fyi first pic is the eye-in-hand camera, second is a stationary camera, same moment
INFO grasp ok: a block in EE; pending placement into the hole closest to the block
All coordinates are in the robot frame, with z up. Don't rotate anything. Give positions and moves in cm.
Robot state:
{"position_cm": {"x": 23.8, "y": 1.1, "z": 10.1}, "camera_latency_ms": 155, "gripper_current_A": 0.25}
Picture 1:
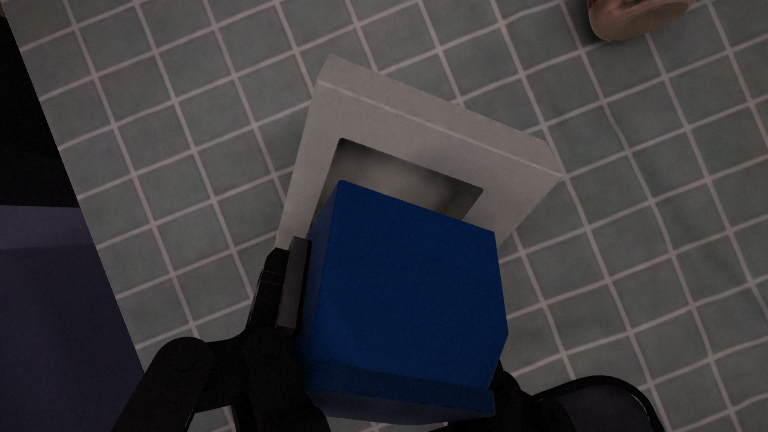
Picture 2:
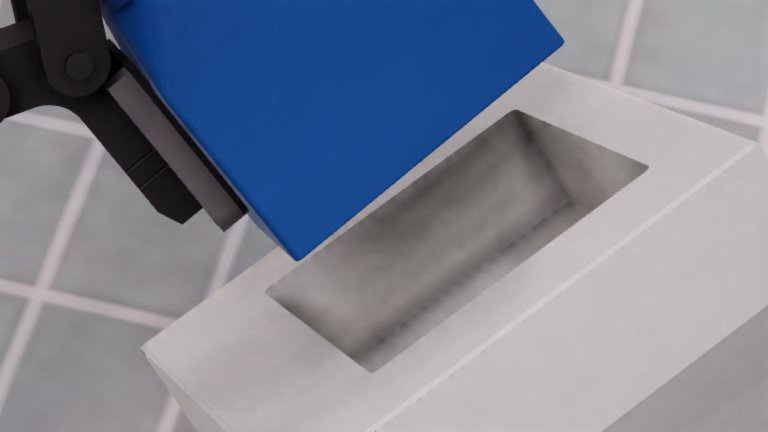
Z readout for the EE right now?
10.1
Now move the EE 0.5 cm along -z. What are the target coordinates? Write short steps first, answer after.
Now at {"x": 23.8, "y": 1.1, "z": 10.1}
Move by {"x": 0.0, "y": 0.0, "z": -0.5}
x: 23.8 + 0.0 = 23.8
y: 1.1 + 0.0 = 1.1
z: 10.1 - 0.5 = 9.6
Answer: {"x": 23.8, "y": 1.1, "z": 9.6}
